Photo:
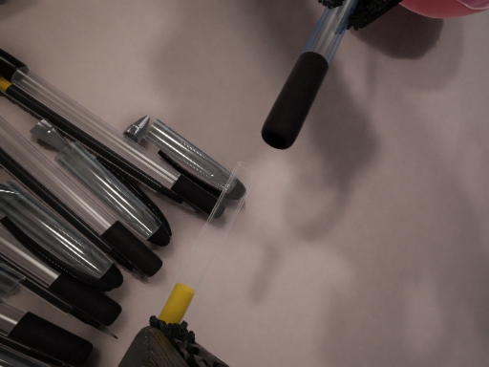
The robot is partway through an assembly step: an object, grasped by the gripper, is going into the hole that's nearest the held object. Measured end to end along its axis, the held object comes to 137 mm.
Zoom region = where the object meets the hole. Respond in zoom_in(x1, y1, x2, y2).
zoom_in(130, 80, 380, 330)
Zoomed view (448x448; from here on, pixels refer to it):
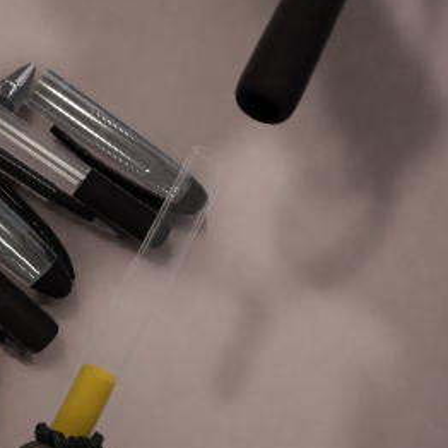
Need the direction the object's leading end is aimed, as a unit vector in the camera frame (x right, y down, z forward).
[0.45, -0.88, 0.18]
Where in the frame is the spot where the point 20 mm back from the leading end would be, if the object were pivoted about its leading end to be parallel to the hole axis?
(142, 292)
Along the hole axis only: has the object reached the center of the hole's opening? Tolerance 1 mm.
No
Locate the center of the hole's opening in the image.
(261, 107)
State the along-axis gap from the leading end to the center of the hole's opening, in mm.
10.9
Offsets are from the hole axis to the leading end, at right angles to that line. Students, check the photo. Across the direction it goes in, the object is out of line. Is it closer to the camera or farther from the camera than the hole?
Closer
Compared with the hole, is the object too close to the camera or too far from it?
Too close
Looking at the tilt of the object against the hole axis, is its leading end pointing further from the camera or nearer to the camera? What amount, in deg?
7.7° nearer
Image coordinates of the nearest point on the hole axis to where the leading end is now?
(229, 170)
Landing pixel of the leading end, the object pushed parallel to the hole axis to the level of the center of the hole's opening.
(244, 92)
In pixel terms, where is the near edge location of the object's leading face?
(213, 151)
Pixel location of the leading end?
(211, 156)
